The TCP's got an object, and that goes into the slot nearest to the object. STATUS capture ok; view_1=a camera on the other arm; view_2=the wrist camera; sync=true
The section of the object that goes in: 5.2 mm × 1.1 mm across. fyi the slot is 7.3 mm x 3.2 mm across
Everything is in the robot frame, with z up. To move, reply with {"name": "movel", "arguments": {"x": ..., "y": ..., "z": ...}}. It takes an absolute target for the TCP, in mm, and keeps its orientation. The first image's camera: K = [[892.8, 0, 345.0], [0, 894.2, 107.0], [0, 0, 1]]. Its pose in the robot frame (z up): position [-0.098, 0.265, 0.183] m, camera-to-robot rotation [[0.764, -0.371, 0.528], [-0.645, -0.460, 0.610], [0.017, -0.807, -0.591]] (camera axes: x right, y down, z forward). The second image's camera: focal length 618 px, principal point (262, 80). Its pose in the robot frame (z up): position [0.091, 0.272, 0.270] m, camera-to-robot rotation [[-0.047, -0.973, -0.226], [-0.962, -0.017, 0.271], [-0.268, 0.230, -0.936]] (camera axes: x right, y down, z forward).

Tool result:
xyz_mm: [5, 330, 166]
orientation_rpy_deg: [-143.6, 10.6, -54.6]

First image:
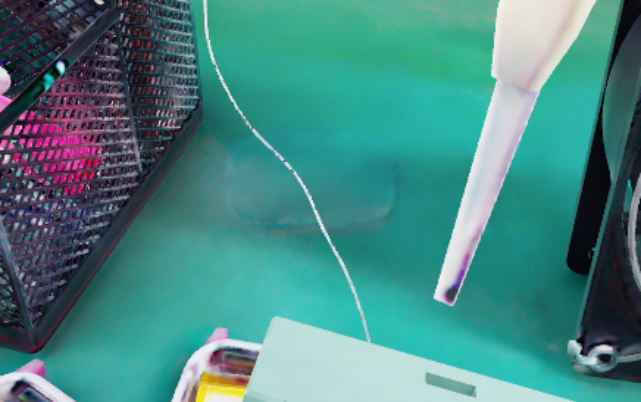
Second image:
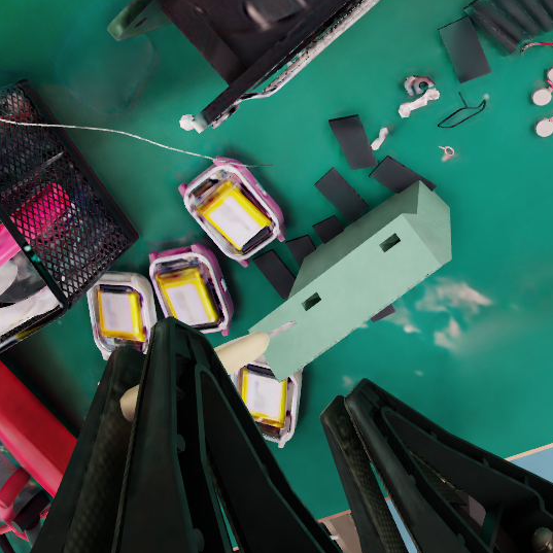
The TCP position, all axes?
[5, 330, 166]
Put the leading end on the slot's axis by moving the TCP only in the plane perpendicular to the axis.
{"name": "movel", "arguments": {"x": 10, "y": 328, "z": 164}}
